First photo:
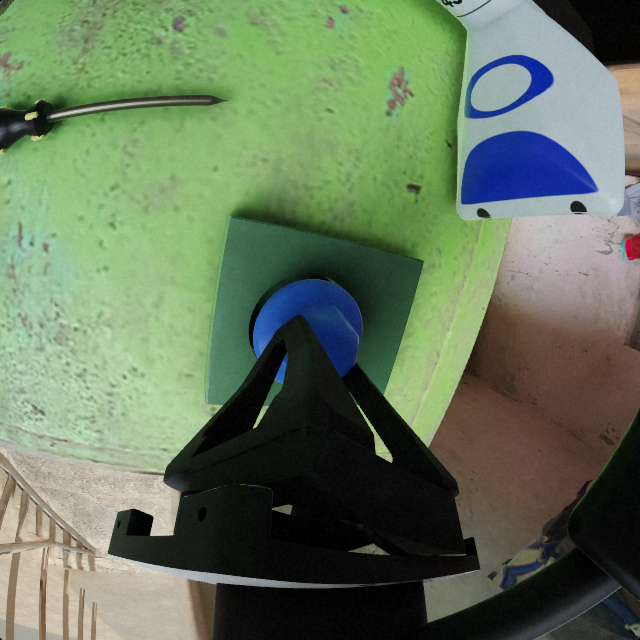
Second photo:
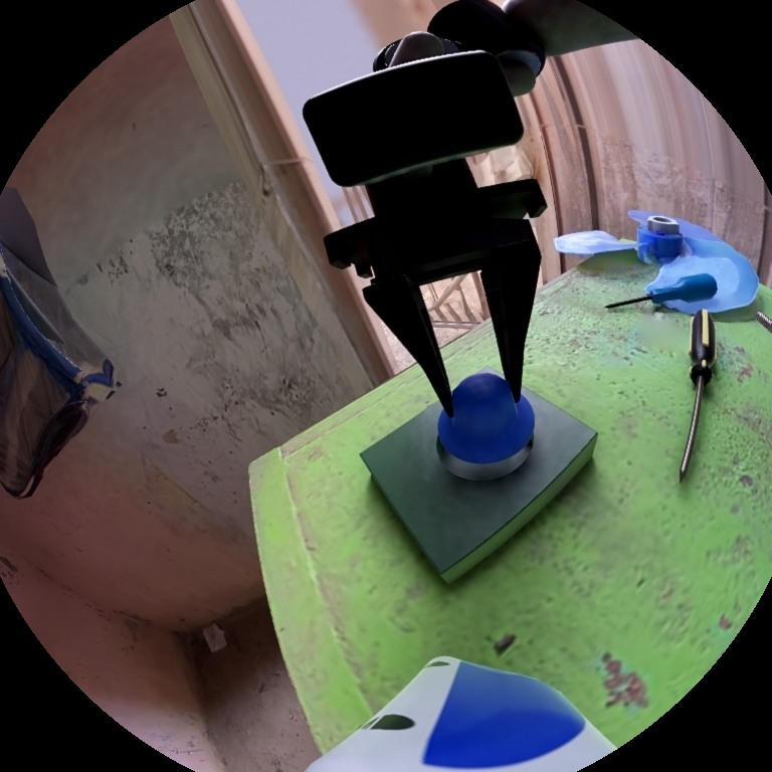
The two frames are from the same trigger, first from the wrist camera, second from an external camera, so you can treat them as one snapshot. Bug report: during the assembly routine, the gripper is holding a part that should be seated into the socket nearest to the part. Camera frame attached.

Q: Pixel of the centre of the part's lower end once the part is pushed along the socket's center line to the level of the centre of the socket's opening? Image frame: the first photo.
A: (301, 326)
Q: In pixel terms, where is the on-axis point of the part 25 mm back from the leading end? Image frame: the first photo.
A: (328, 355)
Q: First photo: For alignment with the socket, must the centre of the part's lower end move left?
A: no
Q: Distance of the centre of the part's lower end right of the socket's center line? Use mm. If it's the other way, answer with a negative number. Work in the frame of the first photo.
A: -1.7
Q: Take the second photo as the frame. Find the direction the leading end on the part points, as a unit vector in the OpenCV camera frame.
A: [0.33, 0.74, 0.59]
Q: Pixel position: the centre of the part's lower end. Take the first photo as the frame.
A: (309, 334)
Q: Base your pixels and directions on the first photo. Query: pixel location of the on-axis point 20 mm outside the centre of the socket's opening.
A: (317, 343)
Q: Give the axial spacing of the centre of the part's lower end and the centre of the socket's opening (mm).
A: 12.8 mm
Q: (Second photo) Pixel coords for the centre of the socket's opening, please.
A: (484, 437)
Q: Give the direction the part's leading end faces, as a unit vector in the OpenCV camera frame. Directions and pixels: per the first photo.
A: [-0.35, -0.31, 0.88]
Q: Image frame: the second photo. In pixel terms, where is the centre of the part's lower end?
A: (486, 422)
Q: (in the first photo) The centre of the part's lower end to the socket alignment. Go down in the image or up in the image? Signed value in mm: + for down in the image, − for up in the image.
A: 1.9
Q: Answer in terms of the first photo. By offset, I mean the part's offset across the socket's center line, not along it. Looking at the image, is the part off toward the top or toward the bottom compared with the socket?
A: It's off toward the top of the image.
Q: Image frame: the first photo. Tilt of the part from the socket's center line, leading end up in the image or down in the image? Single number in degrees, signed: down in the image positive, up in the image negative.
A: 1
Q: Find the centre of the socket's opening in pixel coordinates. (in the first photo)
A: (304, 329)
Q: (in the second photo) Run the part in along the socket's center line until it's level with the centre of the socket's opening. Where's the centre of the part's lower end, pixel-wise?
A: (488, 436)
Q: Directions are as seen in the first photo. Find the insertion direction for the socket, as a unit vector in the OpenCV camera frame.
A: [-0.36, -0.32, 0.87]
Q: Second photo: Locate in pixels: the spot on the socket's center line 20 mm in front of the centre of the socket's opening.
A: (480, 414)
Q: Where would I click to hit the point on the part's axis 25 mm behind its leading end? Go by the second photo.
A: (481, 390)
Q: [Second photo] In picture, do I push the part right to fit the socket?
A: No
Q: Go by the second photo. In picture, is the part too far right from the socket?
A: Yes
